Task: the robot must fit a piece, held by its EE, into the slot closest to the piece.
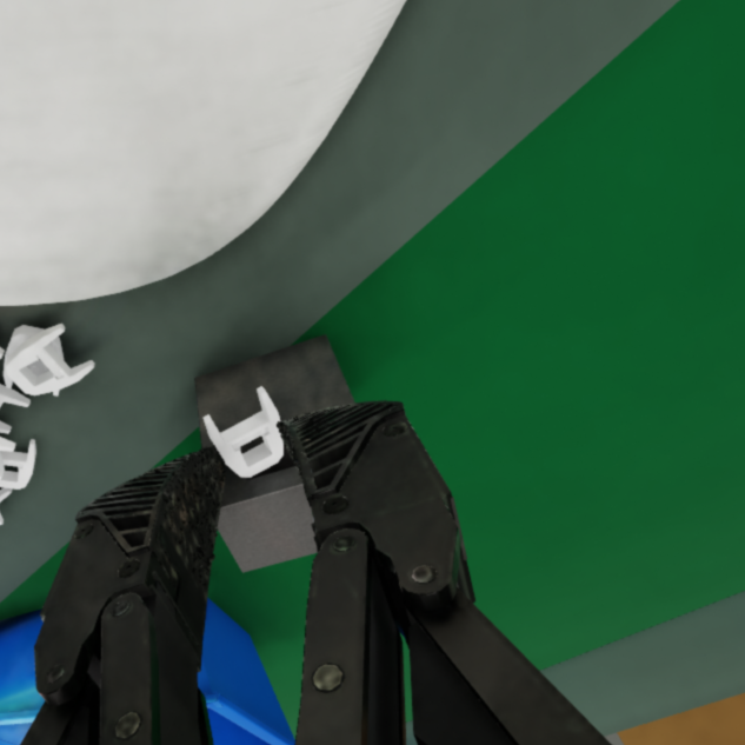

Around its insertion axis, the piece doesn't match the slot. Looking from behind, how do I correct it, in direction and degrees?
Clockwise by 15°
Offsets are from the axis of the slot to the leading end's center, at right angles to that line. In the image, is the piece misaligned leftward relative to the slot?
Yes
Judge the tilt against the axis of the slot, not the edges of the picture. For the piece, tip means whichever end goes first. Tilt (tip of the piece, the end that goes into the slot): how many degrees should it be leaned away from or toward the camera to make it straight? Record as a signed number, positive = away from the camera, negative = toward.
-4°
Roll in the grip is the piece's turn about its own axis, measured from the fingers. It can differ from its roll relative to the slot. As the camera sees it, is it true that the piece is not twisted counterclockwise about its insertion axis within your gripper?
No
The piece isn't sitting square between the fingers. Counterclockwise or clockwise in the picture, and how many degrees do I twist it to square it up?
Clockwise, 15°
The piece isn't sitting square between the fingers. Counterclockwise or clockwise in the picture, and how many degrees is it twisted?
Counterclockwise, 15°
